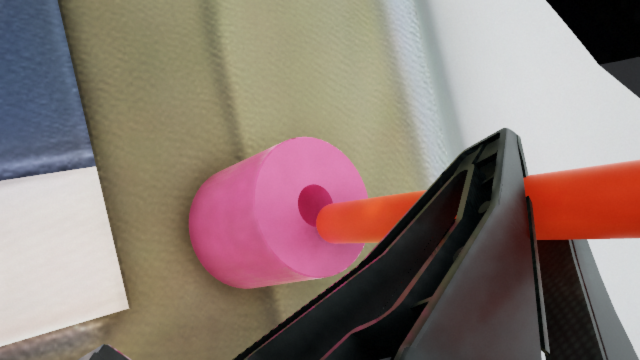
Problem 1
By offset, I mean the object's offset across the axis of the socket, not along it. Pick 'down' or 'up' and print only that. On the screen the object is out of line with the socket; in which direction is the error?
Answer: down
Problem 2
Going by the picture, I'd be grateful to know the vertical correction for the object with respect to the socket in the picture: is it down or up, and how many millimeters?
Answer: Up, 7 mm
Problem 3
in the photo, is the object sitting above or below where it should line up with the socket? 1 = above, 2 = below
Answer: 2
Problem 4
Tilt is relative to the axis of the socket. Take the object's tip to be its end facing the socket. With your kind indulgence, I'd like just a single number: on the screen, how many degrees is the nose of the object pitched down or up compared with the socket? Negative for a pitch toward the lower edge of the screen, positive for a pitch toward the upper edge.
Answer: +3°
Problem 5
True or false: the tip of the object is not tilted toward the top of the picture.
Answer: False
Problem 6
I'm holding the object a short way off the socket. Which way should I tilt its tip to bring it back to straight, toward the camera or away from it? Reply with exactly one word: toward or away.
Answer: toward
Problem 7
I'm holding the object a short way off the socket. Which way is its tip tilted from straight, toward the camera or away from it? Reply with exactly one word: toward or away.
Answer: away
